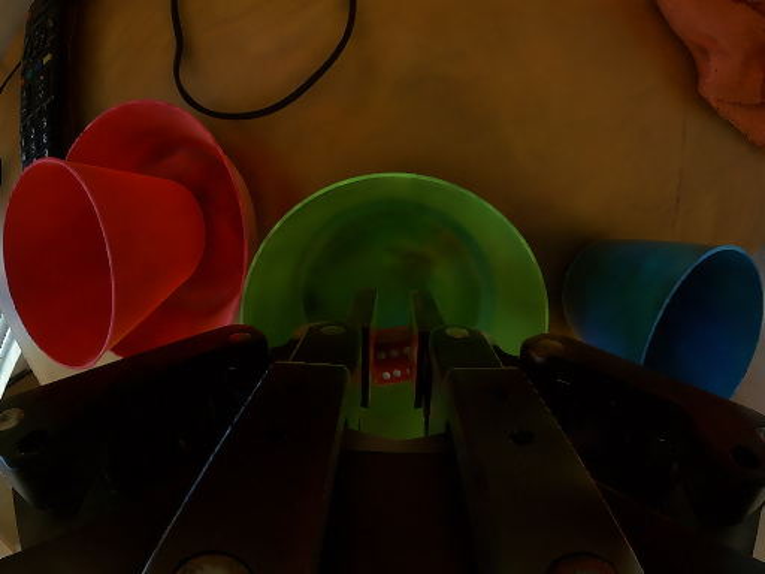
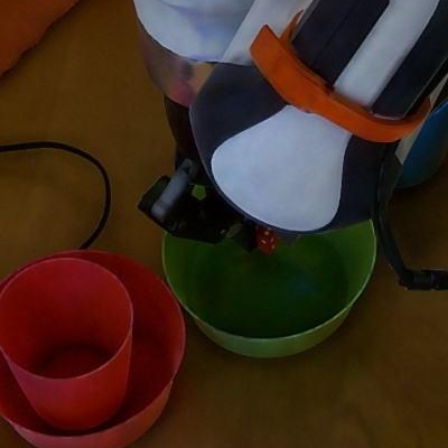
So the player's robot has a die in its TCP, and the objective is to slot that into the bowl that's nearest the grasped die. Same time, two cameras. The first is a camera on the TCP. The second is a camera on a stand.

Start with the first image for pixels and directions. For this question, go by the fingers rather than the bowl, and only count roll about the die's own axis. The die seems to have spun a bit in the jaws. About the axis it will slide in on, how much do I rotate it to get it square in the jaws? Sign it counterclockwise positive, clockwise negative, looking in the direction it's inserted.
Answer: -13°
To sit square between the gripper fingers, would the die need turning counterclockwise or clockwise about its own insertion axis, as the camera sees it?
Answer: Clockwise
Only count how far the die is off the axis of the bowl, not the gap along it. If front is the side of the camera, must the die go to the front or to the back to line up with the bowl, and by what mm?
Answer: To the back, 1 mm.
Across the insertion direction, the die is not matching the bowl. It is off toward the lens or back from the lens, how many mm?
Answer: Toward the lens, 1 mm.
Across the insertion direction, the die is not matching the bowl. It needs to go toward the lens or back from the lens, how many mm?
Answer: Back from the lens, 1 mm.
